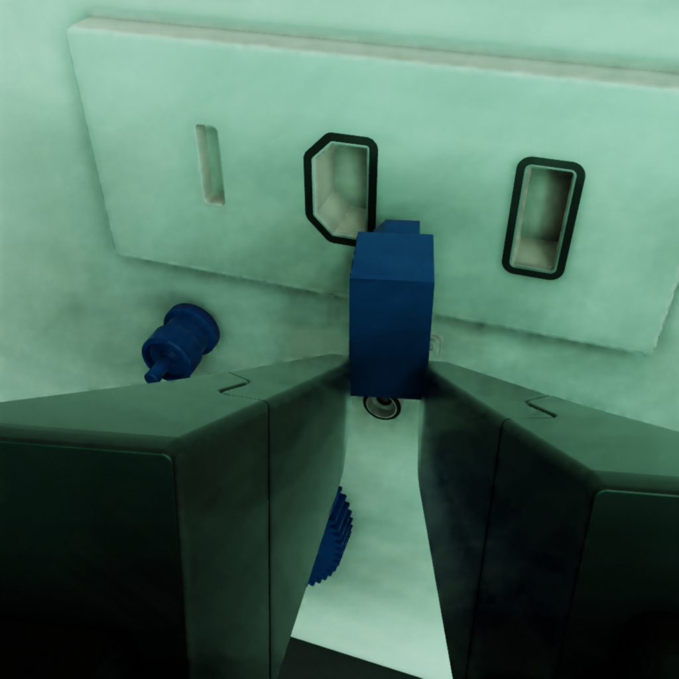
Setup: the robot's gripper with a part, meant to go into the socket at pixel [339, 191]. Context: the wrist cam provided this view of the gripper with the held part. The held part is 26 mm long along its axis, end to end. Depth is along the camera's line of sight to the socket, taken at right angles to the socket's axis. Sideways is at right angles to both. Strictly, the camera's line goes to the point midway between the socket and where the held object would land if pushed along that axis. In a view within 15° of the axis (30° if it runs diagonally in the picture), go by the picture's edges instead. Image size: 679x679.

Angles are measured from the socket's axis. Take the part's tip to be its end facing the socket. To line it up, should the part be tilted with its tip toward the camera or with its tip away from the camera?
Tilt it 11° with its tip toward the camera.
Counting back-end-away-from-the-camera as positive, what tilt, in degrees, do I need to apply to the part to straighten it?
11 degrees
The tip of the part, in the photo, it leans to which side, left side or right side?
left
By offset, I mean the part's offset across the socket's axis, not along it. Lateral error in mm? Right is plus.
15.4 mm
